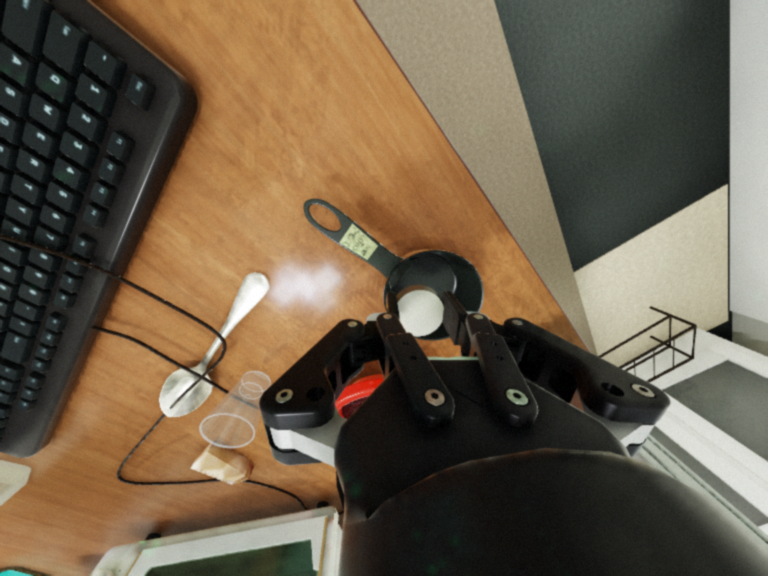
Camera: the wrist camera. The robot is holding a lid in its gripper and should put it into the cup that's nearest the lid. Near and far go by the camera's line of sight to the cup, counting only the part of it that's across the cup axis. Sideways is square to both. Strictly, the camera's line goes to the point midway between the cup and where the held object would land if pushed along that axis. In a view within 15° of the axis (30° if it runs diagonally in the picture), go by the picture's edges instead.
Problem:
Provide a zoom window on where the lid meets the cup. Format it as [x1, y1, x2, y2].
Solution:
[190, 210, 470, 490]
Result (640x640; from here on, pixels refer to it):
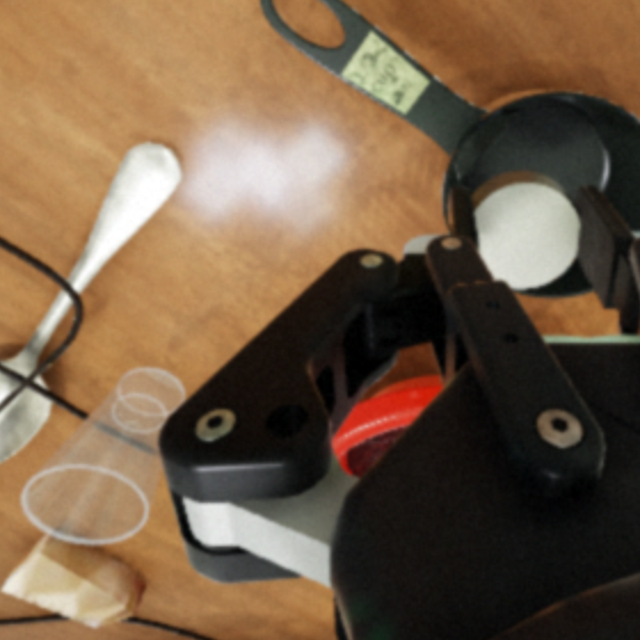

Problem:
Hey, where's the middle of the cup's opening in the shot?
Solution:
[559, 204]

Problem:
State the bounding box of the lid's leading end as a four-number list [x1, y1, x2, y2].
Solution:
[462, 170, 575, 276]

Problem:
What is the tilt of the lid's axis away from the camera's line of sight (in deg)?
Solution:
24

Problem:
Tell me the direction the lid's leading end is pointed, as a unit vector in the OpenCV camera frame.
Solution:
[-0.02, -0.29, 0.96]

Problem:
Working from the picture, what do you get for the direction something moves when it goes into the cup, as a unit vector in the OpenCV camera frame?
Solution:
[-0.07, -0.40, 0.92]

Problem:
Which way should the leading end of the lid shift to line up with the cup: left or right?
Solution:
right

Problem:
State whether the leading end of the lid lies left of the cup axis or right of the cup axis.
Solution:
left

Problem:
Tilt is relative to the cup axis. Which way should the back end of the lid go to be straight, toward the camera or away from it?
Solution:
Away from the camera, by 7°.

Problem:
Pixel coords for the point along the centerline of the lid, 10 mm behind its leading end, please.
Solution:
[523, 236]

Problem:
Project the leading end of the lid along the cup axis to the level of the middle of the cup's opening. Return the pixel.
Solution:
[508, 201]

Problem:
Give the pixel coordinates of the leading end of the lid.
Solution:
[518, 225]

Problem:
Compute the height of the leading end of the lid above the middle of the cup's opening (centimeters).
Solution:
1.82

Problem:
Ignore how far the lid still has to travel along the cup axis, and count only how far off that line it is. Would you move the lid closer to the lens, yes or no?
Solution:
No

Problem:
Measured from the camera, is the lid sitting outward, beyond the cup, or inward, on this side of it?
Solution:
Inward
